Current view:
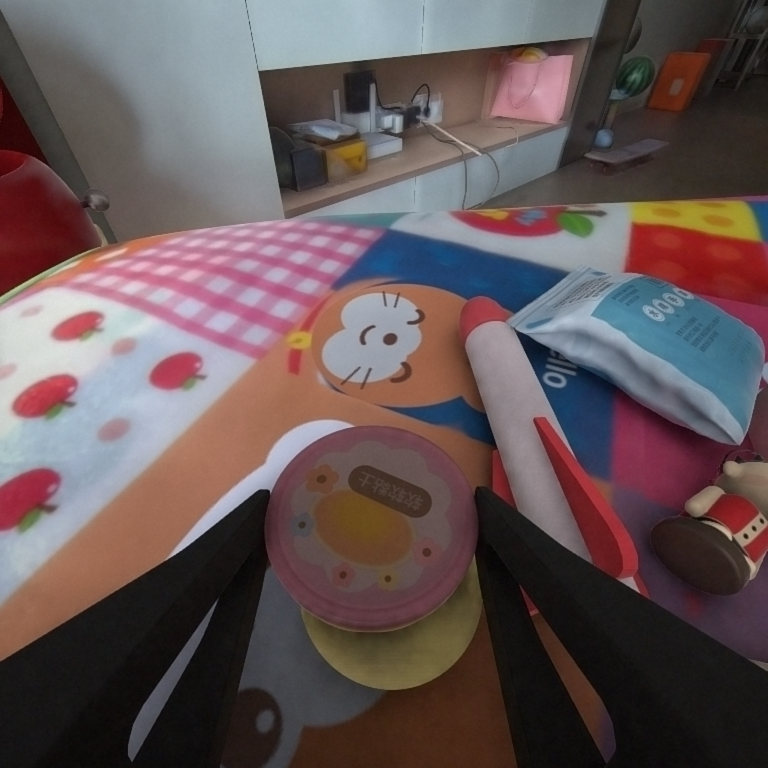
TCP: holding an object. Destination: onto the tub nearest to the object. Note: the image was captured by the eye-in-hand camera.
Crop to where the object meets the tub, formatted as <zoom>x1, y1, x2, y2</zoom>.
<zoom>180, 280, 650, 750</zoom>
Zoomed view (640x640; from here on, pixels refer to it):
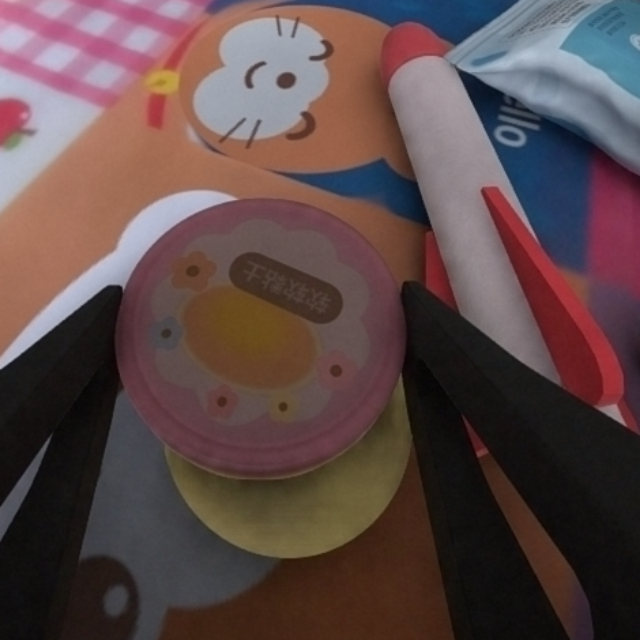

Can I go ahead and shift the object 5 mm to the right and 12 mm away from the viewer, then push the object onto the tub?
Not yet. That move goes the wrong way. Move the object 5 mm to the right and 12 mm toward the viewer. Then slide it straight on.

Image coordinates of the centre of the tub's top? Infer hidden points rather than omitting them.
(286, 401)

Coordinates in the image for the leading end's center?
(262, 326)

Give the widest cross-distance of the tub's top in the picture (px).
271 px

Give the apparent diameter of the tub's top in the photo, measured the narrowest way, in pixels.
249 px

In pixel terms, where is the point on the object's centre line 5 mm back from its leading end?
(261, 314)

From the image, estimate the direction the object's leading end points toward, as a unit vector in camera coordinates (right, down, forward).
[-0.01, 0.72, 0.69]

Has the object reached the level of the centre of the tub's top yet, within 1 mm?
no

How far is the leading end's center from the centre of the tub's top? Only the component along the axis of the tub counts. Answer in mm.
10 mm

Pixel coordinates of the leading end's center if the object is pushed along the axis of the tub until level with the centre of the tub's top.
(262, 346)

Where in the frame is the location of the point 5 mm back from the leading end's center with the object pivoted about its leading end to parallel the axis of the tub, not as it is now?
(261, 315)
